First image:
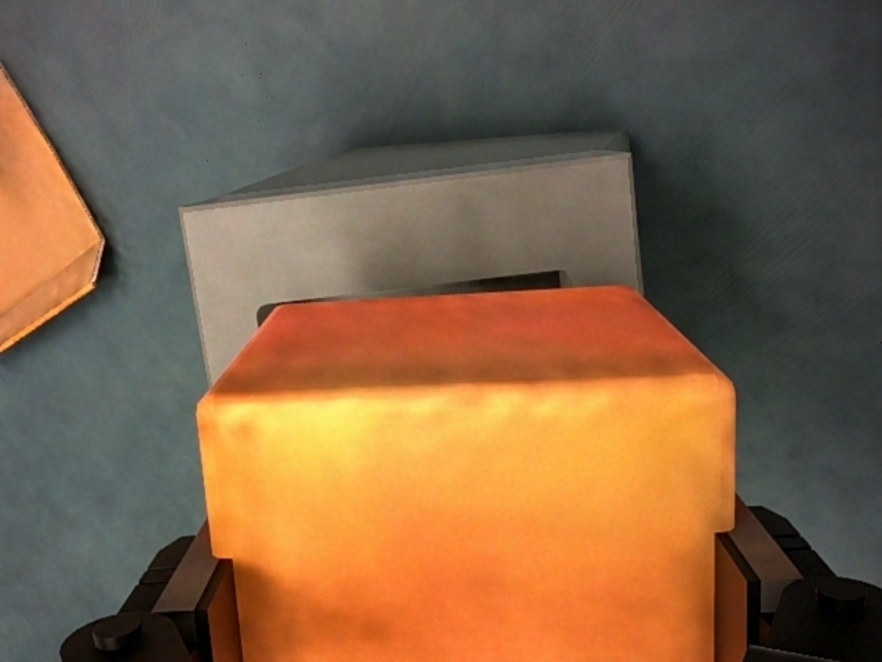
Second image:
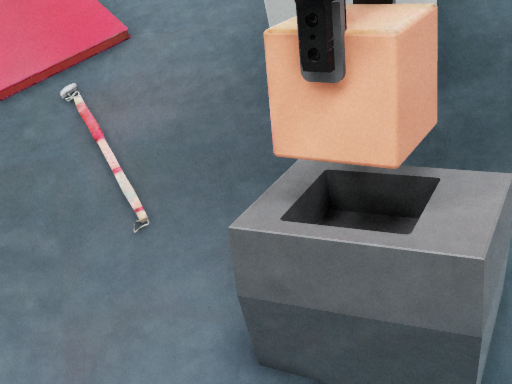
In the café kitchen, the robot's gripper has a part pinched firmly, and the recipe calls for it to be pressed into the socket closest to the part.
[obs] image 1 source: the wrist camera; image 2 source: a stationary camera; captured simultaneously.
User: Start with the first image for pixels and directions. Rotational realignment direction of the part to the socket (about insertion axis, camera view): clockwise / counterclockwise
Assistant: counterclockwise

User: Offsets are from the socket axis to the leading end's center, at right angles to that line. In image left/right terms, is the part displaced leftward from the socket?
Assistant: No

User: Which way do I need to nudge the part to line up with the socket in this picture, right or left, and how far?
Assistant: Left, 6.7 mm

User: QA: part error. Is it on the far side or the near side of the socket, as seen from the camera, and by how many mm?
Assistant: Near side, 4.4 mm
